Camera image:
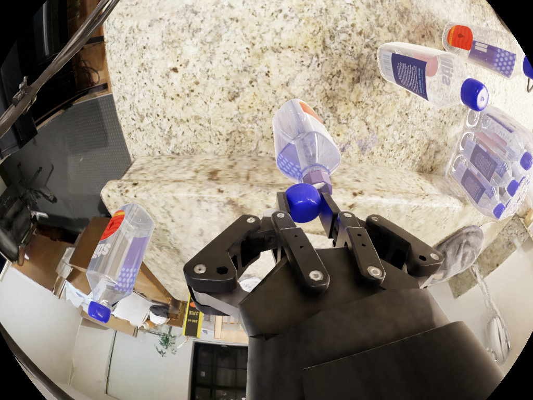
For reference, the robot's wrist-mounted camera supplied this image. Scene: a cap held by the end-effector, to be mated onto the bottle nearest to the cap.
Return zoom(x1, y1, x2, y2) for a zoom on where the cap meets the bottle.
zoom(210, 130, 330, 250)
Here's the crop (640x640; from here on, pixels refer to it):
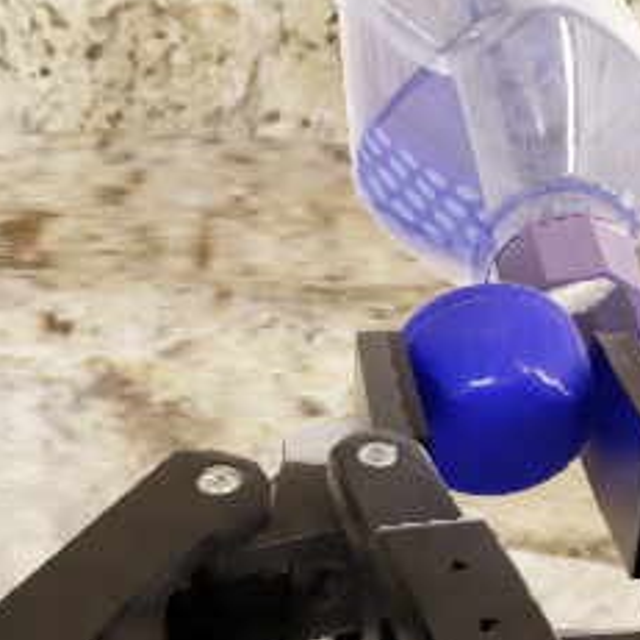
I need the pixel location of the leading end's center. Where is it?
(484, 351)
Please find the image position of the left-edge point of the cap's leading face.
(393, 374)
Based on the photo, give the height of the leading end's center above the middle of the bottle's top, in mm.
4.9
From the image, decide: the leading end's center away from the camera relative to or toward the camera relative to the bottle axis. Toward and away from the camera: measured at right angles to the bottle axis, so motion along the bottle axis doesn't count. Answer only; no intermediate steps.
toward
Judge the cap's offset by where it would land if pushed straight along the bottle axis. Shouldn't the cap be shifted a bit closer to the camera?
No
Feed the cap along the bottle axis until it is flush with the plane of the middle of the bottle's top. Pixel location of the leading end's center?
(480, 331)
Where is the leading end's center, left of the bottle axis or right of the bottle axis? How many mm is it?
16.7 mm left
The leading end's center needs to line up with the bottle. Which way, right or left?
right
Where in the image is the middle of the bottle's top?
(582, 332)
